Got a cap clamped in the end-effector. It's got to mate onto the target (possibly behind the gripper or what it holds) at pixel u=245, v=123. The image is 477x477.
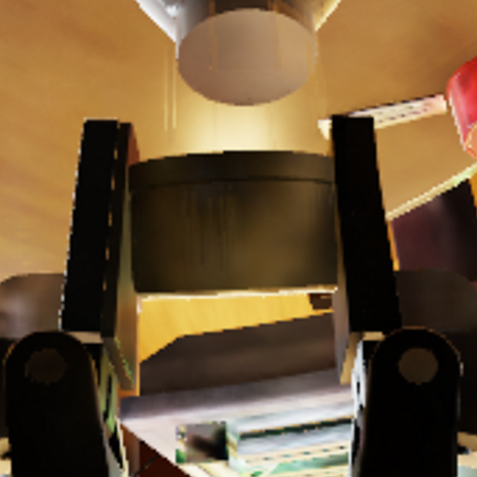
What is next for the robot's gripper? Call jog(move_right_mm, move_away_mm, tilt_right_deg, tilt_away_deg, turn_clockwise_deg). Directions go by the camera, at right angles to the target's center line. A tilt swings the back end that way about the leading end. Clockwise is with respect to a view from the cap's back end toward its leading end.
jog(2.6, -0.1, 0, -27, 0)
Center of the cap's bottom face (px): (231, 168)
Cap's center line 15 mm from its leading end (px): (235, 263)
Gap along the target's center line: 9.1 mm
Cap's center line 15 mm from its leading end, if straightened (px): (235, 249)
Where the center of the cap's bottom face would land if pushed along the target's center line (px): (229, 124)
